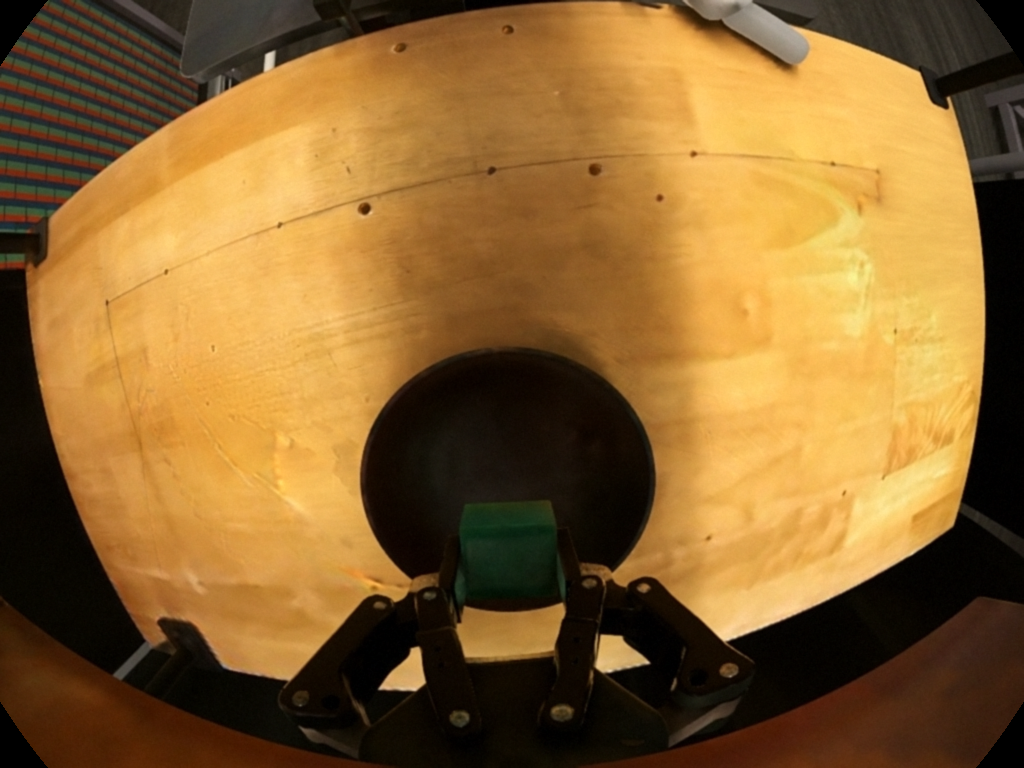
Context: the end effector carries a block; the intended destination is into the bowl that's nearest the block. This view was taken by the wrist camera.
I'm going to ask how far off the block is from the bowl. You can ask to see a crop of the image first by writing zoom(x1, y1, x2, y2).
zoom(130, 218, 680, 768)
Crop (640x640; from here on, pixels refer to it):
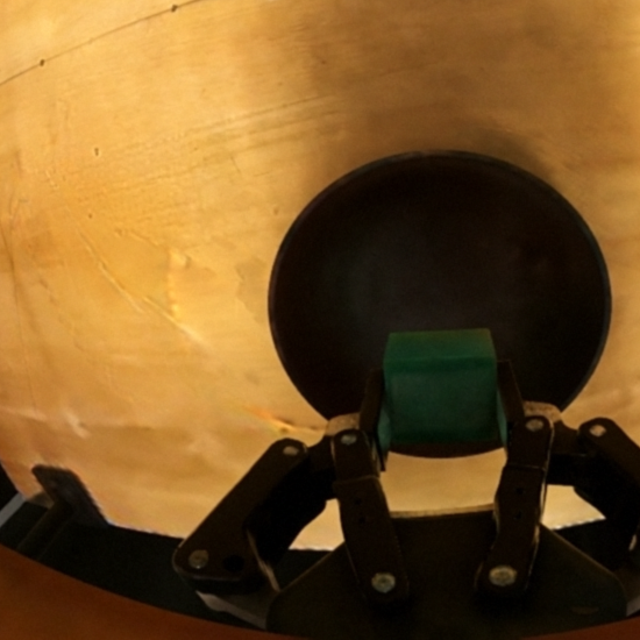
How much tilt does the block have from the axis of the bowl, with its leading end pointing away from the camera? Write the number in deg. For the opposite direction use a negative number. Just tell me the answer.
6
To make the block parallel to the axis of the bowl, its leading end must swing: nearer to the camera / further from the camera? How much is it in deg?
6 deg nearer
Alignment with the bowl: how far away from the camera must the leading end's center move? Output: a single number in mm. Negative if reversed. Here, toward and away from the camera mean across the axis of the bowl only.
-0.8
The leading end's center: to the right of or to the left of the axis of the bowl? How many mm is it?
0.8 mm right
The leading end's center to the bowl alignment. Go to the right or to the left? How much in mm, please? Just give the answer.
0.8 mm left
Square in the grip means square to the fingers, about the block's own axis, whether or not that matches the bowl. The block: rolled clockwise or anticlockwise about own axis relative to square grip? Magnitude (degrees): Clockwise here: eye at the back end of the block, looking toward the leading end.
2 deg clockwise
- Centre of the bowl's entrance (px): (439, 329)
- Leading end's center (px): (441, 371)
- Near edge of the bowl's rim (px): (440, 157)
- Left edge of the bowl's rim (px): (274, 322)
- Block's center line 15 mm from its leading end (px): (441, 388)
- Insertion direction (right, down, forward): [-0.01, -0.21, 0.98]
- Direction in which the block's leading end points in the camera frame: [-0.02, -0.10, 1.00]
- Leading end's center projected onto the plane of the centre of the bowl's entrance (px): (441, 330)
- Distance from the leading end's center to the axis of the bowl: 1.1 mm
